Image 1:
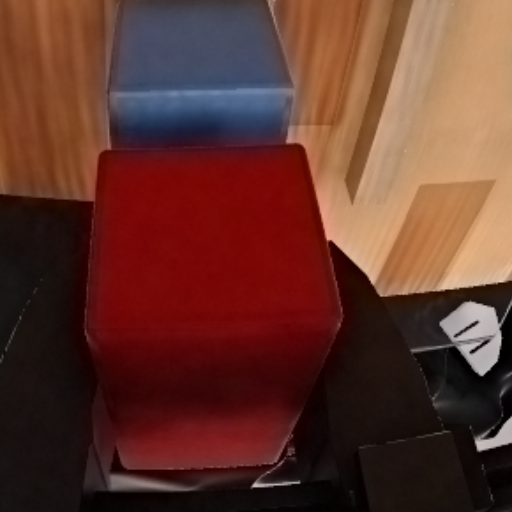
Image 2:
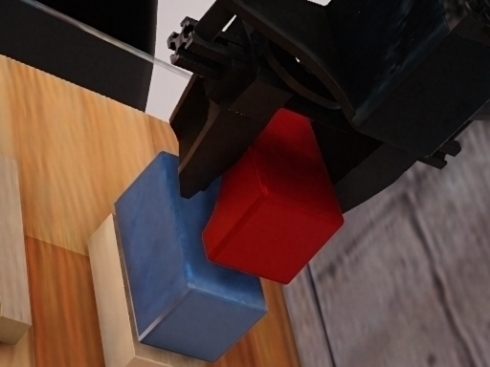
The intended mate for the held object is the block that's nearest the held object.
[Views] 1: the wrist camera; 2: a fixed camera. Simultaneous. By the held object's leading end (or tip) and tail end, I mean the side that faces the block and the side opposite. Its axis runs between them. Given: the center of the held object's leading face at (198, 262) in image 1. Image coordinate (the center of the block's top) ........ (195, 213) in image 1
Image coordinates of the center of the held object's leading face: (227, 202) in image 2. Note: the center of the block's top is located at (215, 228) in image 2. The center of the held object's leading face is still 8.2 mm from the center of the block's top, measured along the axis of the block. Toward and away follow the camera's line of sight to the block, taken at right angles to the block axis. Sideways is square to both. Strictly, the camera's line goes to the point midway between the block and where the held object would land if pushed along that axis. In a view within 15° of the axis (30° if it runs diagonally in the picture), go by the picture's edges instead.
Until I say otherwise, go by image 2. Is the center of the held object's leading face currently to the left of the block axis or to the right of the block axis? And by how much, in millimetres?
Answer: 2.5 mm left
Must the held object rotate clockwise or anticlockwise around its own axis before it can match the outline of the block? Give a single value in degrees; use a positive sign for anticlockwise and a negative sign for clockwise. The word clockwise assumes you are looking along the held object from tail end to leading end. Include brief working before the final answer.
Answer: Across its leading end, its midline runs from (187, 188) to (265, 215)
Matched to the block, that would run from (187, 187) to (266, 215)
So it's rolled about 1° anticlockwise
Answer: -1
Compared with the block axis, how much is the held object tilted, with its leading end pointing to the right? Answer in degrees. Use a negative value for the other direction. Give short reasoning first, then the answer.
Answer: Leading end at (227, 202)
20 mm back along its center line: (264, 158)
If it were straight, that would be at (264, 159)
The difference has a component of 0.8 px to the left
At about 3.33 px/mm, that's 0.8 / 3.33 = 0.2 mm
Its tail end leans asin(0.2 / 20) = 1° that way, so its leading end points to the right
Answer: 1
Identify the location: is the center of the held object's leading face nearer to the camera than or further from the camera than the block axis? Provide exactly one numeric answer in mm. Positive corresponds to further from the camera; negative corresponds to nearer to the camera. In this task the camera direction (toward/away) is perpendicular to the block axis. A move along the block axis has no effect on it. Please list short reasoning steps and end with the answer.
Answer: Image 2: leading end at (227, 202), block at (215, 228)
Image 1: leading end at (198, 262), block at (195, 213)
Let g be the gap along the axis, d the offset away from image 2's camera, and s the offset to the right in image 2
s ≈ -2.5 mm
In image 2 it looks 8.4 mm out along the axis: 0.84 g + 0.54 d = 8.4
In image 1 it looks 0.1 mm across the axis (right is positive): -0.66 d - 0.75 s = 0.1
Solving: g = 8.3 mm, d = 2.7 mm
Answer: 2.7
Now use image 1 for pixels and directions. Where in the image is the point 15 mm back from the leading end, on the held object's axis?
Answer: (202, 335)
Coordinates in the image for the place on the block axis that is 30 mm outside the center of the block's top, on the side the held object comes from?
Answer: (202, 362)
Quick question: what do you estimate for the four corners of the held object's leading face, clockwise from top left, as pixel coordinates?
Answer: (97, 144), (305, 138), (264, 335), (124, 340)
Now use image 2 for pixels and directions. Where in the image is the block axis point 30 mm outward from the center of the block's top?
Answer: (271, 164)
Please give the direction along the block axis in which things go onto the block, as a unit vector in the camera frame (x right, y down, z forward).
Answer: [-0.57, 0.65, 0.51]
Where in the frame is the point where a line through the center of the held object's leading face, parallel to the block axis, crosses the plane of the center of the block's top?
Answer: (212, 219)
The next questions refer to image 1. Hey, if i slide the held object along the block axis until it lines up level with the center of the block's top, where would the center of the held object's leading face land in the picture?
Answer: (196, 226)
